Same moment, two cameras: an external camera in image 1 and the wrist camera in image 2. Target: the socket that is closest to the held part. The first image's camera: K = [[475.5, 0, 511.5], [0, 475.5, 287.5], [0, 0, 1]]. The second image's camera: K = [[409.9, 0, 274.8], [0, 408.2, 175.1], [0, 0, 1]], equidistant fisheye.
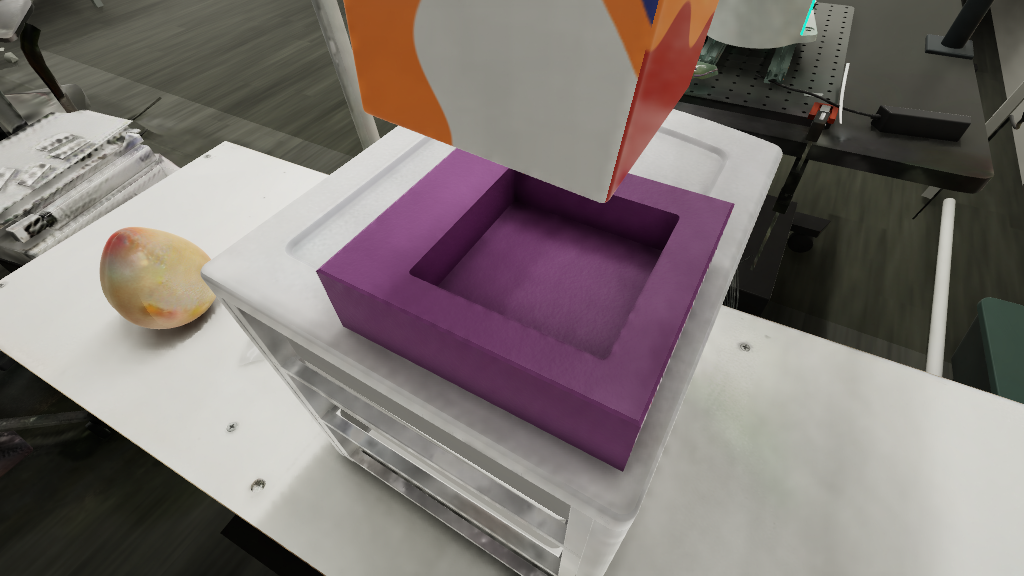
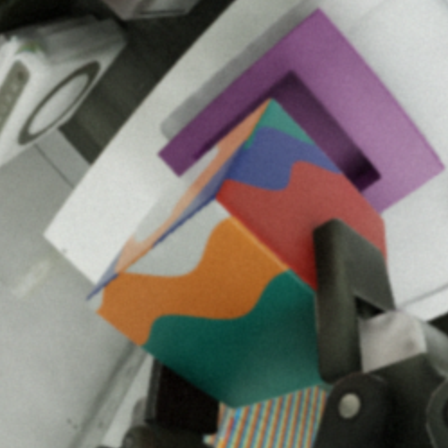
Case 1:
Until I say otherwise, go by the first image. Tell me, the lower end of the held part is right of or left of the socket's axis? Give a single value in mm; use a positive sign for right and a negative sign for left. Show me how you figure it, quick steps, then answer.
Leading end at (538, 100), socket at (550, 243)
Gap along the axis ≈ 46.3 mm
Pushed straight in, it lands at (536, 244)
Its miss has a component of 13.6 px left
Scale that way ≈ 3.26 px/mm
Offset = 13.6 / 3.26 = 4.2 mm
So: -4.2
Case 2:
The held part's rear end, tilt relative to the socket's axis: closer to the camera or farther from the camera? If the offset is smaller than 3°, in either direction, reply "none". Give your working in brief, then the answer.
If it were straight, the held part would be seen about 63° from end-on
It's seen about 63° from end-on
Its rear end leans 63 - 63 = 0°
So: none
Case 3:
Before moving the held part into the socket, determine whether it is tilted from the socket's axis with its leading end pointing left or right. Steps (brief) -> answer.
Leading end at (538, 100)
10 mm back along its center line: (542, 56)
If it were straight, that would be at (538, 56)
The difference has a component of 4.3 px right
At about 4.59 px/mm, that's 4.3 / 4.59 = 0.9 mm
Its rear end leans asin(0.9 / 10) = 5° that way, so its leading end points left
So: Left
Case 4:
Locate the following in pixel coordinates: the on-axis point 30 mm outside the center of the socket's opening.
(553, 159)
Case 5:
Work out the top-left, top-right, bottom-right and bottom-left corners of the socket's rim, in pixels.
(512, 163), (681, 215), (605, 360), (406, 273)
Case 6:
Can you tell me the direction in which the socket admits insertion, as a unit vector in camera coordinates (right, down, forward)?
[0.03, 0.66, 0.75]
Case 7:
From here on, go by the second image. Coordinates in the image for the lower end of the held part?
(269, 207)
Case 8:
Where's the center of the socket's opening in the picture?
(284, 166)
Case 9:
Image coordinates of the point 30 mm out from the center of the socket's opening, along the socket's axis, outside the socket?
(274, 196)
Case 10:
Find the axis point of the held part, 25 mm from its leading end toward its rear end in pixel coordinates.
(253, 253)
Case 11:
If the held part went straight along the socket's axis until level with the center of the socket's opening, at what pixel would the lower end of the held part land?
(286, 157)
